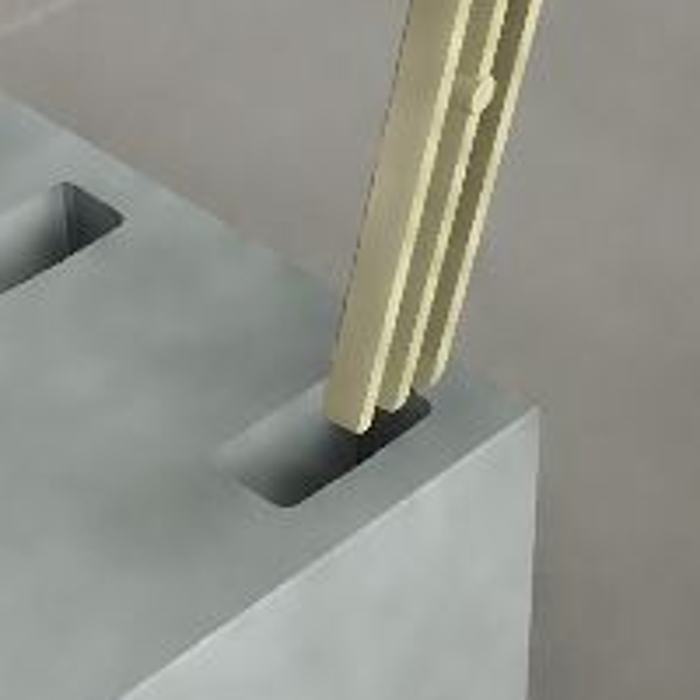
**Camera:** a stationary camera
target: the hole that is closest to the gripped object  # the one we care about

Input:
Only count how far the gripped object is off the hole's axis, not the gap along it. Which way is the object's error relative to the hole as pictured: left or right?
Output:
Right
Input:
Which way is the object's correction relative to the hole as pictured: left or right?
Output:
Left
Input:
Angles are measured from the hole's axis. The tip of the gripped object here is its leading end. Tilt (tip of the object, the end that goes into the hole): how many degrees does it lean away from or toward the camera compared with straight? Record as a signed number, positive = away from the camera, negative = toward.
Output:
-5°
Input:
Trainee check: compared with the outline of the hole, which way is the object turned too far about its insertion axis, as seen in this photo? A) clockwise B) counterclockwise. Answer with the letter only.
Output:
B
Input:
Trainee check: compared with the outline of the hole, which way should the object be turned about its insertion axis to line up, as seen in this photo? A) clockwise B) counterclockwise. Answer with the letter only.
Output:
A
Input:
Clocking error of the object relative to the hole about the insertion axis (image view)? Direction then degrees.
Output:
CCW 8 deg
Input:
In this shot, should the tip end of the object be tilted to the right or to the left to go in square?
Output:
It should be tilted to the right.
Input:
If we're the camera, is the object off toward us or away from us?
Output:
toward us
